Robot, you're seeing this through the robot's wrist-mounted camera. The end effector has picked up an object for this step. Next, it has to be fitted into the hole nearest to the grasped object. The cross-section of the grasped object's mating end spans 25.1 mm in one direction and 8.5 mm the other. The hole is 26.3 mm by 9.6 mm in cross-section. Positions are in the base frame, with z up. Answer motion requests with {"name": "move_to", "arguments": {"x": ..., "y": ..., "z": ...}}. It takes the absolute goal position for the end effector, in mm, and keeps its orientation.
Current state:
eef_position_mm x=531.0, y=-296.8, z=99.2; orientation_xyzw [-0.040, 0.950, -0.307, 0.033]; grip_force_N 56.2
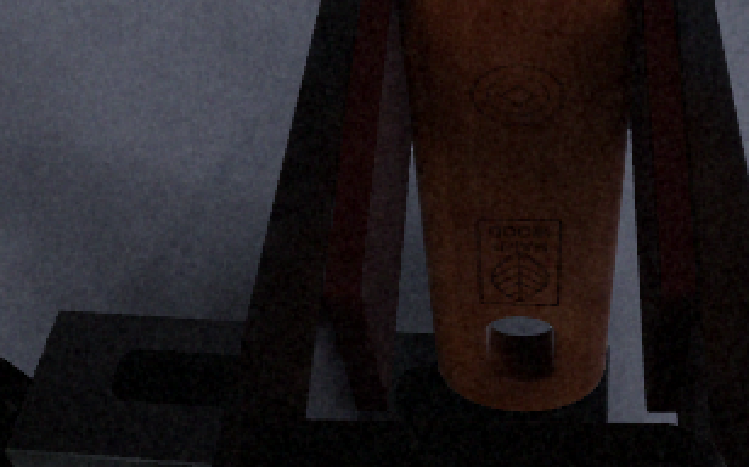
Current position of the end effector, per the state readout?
x=531.0, y=-296.8, z=99.2
